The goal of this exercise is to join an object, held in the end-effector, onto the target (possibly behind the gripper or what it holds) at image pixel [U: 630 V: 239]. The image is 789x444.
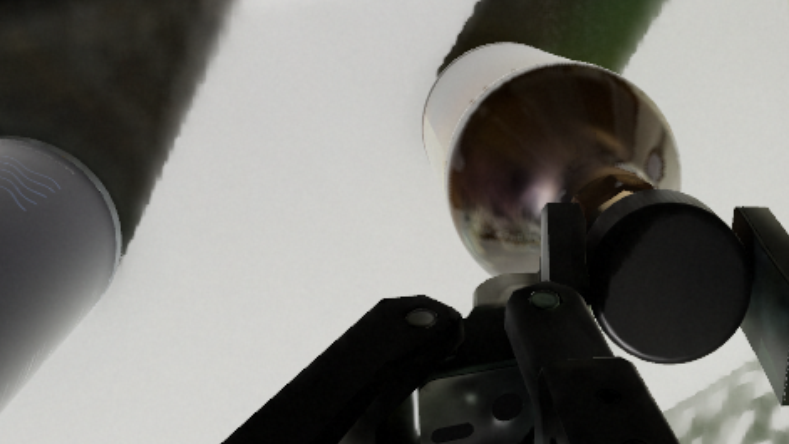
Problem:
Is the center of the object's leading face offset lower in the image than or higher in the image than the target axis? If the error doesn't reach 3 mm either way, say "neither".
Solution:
neither

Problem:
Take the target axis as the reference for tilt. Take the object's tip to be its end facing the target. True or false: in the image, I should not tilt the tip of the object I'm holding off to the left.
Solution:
False

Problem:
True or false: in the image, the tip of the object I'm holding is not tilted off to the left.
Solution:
True

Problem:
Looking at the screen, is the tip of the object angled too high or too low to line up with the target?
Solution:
Too low

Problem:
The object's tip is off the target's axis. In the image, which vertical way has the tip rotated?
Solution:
Down

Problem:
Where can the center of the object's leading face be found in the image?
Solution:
(657, 264)

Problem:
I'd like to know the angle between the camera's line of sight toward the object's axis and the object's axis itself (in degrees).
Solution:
17 degrees

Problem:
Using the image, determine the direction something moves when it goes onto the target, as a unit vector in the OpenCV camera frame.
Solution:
[-0.19, -0.12, 0.98]

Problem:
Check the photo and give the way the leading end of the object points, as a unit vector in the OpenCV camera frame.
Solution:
[-0.01, -0.05, 1.00]

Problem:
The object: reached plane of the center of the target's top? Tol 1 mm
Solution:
No

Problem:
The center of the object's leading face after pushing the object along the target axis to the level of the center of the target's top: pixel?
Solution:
(629, 239)

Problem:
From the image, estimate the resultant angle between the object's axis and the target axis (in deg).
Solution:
11 degrees
